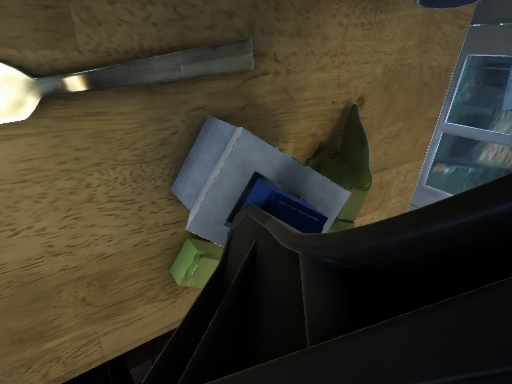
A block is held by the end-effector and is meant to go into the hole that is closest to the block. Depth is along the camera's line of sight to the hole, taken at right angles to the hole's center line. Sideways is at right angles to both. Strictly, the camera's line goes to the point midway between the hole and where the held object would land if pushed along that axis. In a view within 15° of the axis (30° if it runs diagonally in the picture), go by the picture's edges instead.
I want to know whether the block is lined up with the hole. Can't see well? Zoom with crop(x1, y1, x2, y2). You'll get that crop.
crop(220, 130, 360, 270)
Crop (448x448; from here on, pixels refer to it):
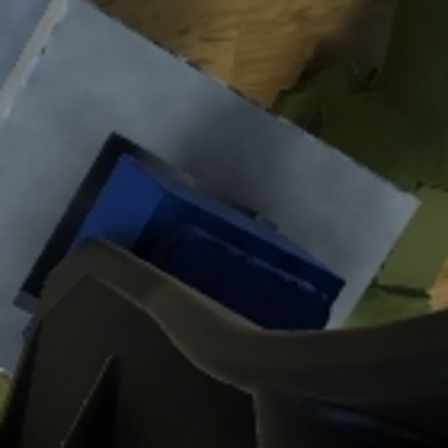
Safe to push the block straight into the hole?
No. Tilt the block's back end 4 deg left and 8 deg closer to the camera, pivoting on its leading end. Move the block 0.6 mm closer to the camera. Then slide it straight in.
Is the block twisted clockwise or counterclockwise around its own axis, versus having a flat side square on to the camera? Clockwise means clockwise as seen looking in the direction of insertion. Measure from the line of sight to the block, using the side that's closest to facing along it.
Counterclockwise
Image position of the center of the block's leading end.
(157, 284)
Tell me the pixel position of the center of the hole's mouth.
(147, 264)
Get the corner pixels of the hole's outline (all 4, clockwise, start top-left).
(112, 130), (279, 225), (179, 388), (11, 304)
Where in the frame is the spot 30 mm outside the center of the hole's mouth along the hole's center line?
(187, 330)
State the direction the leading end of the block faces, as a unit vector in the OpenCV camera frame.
[-0.27, -0.30, 0.92]
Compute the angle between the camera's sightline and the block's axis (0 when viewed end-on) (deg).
30
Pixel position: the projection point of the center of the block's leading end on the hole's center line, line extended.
(157, 280)
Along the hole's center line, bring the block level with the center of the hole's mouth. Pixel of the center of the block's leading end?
(147, 267)
